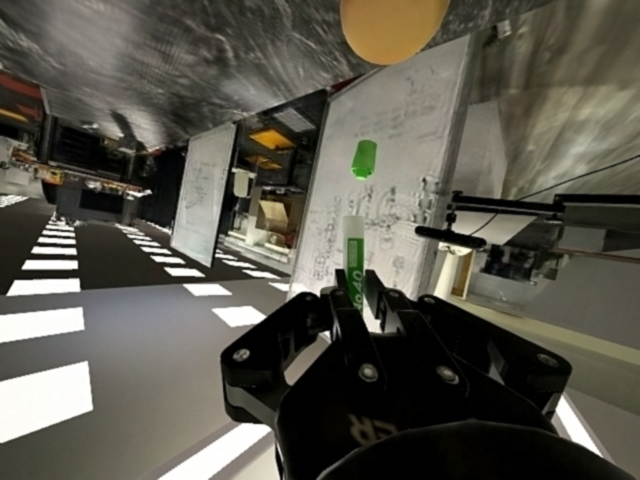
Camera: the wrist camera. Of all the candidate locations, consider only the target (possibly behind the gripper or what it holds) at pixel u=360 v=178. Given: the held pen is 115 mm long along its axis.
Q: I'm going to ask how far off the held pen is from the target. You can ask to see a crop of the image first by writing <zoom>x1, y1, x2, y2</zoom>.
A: <zoom>300, 160, 400, 260</zoom>
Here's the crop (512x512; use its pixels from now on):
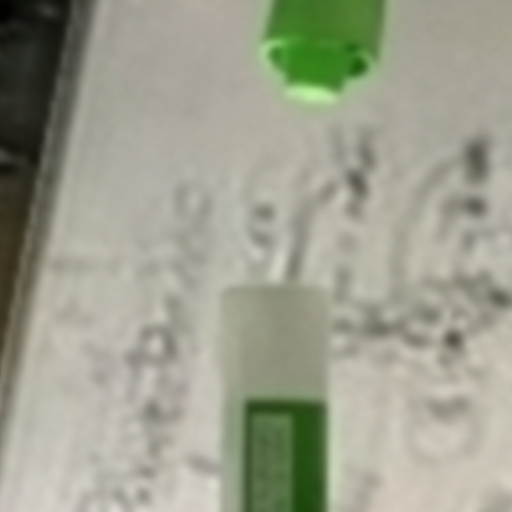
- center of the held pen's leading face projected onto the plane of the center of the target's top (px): [315, 99]

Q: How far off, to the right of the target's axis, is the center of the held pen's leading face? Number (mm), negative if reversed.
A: +0.8
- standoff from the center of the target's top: 31.9 mm

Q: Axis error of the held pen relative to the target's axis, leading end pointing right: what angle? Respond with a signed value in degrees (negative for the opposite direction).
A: -10

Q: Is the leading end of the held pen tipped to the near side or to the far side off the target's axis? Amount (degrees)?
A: 4° to the far side
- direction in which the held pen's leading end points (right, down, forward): [0.02, -1.00, 0.06]

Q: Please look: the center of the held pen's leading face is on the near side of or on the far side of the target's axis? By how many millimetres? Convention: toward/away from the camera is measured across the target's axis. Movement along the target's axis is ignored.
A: Unclear from this view: somewhere between 8.0 mm to the near side and 4.0 mm to the far side. I'd look again from closer, or from another side.
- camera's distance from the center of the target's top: 17.8 cm
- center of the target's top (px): [311, 94]
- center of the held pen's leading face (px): [276, 292]
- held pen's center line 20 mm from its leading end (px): [274, 413]
